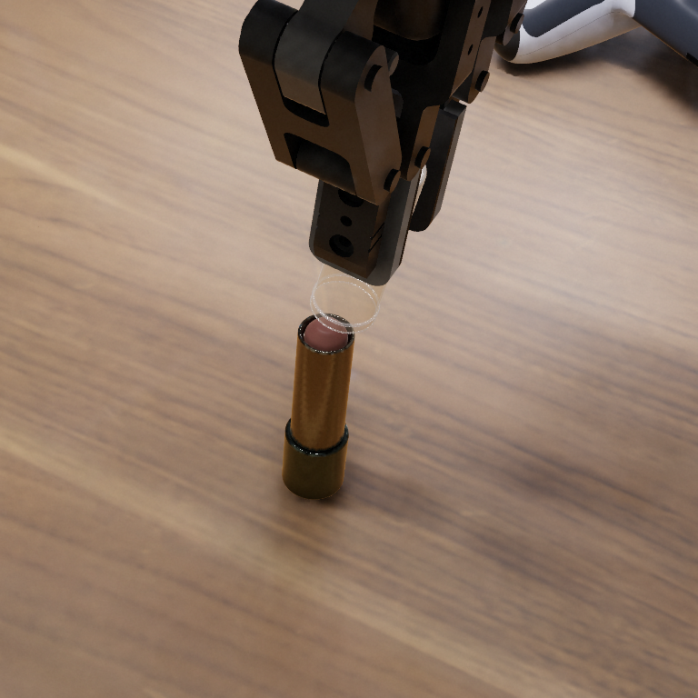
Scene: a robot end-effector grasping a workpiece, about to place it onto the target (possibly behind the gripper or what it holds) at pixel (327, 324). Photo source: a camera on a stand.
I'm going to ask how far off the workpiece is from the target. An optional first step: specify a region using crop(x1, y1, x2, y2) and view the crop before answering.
crop(280, 240, 380, 340)
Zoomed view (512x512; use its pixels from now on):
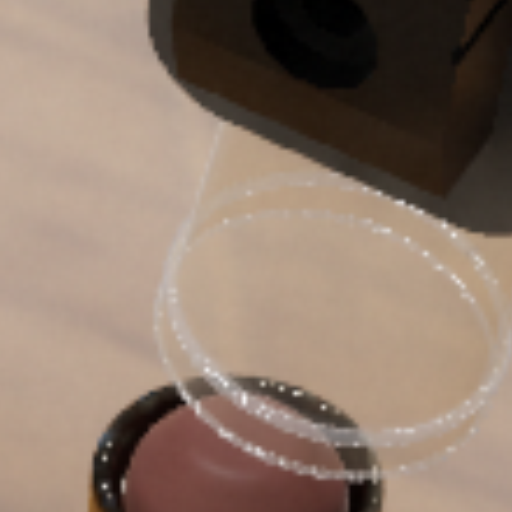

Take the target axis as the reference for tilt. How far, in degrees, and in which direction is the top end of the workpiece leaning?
8.7° to the right

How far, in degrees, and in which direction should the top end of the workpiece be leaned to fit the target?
8.7° to the left

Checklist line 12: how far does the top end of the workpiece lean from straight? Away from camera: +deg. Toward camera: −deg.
-3.5°

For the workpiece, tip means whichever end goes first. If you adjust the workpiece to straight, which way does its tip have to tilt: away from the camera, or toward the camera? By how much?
Toward the camera, 3.5 degrees

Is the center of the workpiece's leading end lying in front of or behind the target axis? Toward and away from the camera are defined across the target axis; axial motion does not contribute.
behind

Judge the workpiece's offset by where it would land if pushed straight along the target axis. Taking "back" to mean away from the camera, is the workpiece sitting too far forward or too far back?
too far back
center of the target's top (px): (243, 432)
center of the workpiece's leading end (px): (326, 345)
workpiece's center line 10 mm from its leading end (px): (370, 216)
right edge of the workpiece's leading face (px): (497, 380)
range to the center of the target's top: 41.5 cm
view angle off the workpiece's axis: 43.1 degrees
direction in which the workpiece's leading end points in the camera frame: [-0.22, 0.63, 0.75]
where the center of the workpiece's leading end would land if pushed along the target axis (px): (323, 369)
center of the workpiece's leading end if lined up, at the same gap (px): (245, 407)
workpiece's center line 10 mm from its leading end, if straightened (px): (341, 202)
